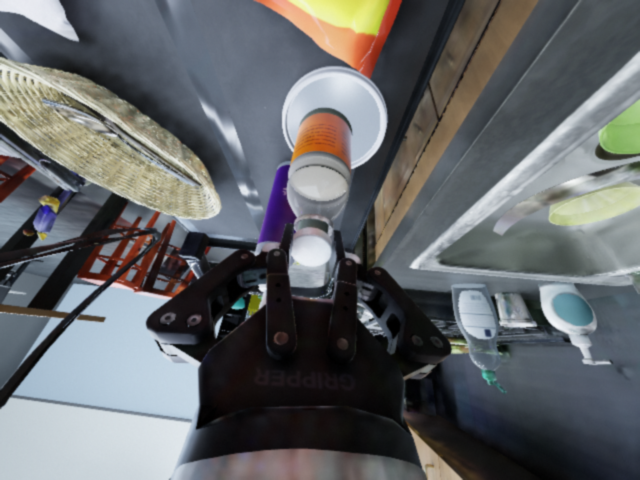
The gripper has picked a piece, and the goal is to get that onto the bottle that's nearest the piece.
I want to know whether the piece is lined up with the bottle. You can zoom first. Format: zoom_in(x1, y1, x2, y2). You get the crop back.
zoom_in(270, 180, 370, 280)
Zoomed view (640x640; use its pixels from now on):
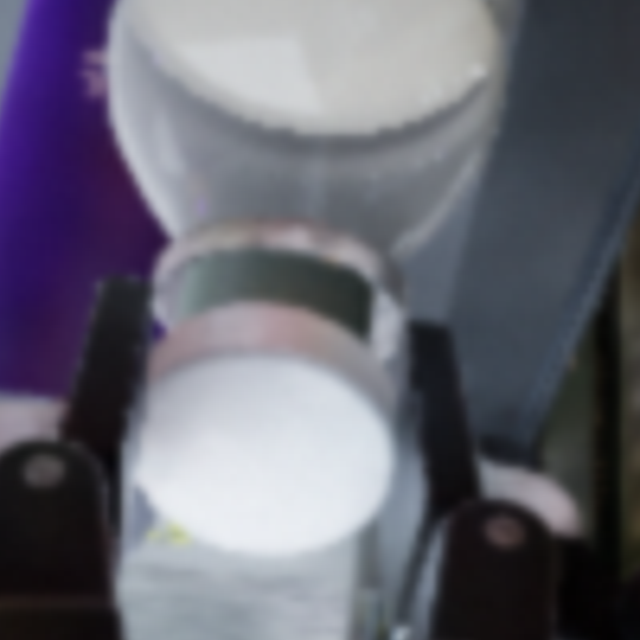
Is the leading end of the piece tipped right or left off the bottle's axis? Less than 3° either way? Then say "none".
none
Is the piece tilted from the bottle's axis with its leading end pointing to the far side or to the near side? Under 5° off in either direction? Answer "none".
far side
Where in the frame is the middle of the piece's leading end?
(266, 412)
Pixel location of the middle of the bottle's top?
(281, 319)
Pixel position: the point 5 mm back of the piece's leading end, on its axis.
(262, 438)
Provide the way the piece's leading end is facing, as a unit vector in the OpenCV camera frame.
[0.05, -0.64, 0.77]
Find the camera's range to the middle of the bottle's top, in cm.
17.5 cm
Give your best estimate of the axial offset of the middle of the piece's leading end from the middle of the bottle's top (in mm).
14.3 mm
